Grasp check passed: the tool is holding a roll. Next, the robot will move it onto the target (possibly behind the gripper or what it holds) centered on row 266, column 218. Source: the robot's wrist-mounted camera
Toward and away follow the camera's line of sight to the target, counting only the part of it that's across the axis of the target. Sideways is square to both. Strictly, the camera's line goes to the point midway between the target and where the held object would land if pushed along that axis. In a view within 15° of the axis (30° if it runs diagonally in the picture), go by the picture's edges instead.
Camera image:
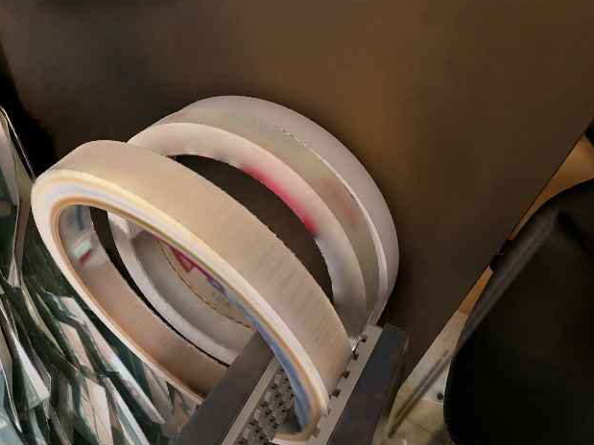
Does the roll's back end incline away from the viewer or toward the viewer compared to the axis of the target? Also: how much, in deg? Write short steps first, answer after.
If it were straight, the roll would be seen about 57° from end-on
It's seen about 68° from end-on
Its back end leans 68 - 57 = 11° away from the viewer, so its leading end points toward the viewer
So: 11 deg away
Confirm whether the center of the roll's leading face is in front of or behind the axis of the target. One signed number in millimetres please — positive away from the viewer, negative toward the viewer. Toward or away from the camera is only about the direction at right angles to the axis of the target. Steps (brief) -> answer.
Leading end at (194, 289), target at (218, 266)
Gap along the axis ≈ 19.3 mm
Pushed straight on, it lands at (233, 247)
Its miss has a component of 23.4 px toward the viewer
Scale that way ≈ 2.05 px/mm
Offset = 23.4 / 2.05 = 11.4 mm
So: -11.4
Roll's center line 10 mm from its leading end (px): (170, 317)
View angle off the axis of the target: 53 deg
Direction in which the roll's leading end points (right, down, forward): [0.56, -0.61, 0.55]
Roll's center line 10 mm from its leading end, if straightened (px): (171, 314)
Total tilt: 11 deg
